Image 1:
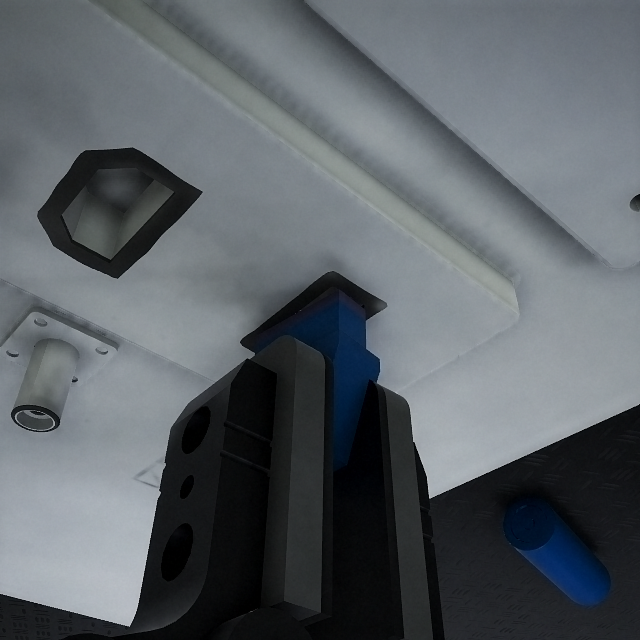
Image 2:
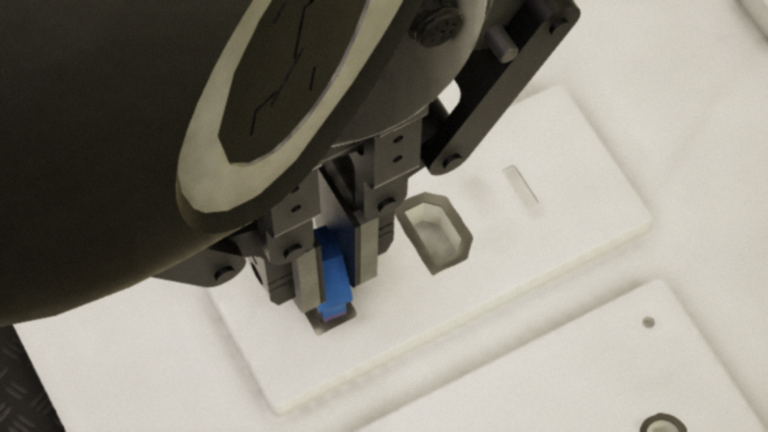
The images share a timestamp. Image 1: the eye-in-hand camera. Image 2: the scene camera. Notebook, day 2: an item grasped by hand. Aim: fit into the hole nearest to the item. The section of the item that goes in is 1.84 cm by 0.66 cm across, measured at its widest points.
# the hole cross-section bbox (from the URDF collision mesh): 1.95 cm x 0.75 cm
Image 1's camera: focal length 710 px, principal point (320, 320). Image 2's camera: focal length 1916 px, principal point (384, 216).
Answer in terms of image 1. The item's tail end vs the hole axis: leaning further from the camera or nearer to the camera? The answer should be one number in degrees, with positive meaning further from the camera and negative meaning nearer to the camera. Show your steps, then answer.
If it were straight, the item would be seen about 50° from end-on
It's seen about 51° from end-on
Its tail end leans 51 - 50 = 1° further from the camera, so its leading end points nearer to the camera
So: 1
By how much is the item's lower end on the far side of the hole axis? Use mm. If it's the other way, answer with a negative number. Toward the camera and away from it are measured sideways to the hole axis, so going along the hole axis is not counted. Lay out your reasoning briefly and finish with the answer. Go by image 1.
Image 1: leading end at (309, 323), hole at (309, 325)
Image 2: leading end at (322, 289), hole at (316, 289)
Let g be the gap along the axis, d the offset away from image 1's camera, and s the offset to the right in image 1
s ≈ 0.0 mm
In image 1 it looks -0.3 mm out along the axis: 0.76 g + 0.65 d = -0.3
In image 2 it looks 1.7 mm across the axis (right is positive): -0.9 d - 0.43 s = 1.7
Solving: g = 1.2 mm, d = -1.9 mm
So: -1.9
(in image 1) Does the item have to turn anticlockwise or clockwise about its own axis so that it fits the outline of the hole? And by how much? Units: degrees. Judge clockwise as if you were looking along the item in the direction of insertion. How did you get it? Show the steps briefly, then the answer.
Across its leading end, its midline runs from (269, 344) to (352, 299)
Matched to the hole, that would run from (274, 347) to (348, 296)
So it's rolled about 7° clockwise
So: 7° anticlockwise
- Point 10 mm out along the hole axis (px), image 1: (308, 373)
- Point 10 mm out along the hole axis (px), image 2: (315, 273)
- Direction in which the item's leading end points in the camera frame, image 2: [0.01, 0.48, 0.88]
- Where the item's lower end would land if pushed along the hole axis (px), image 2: (323, 291)
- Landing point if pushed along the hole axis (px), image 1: (309, 317)
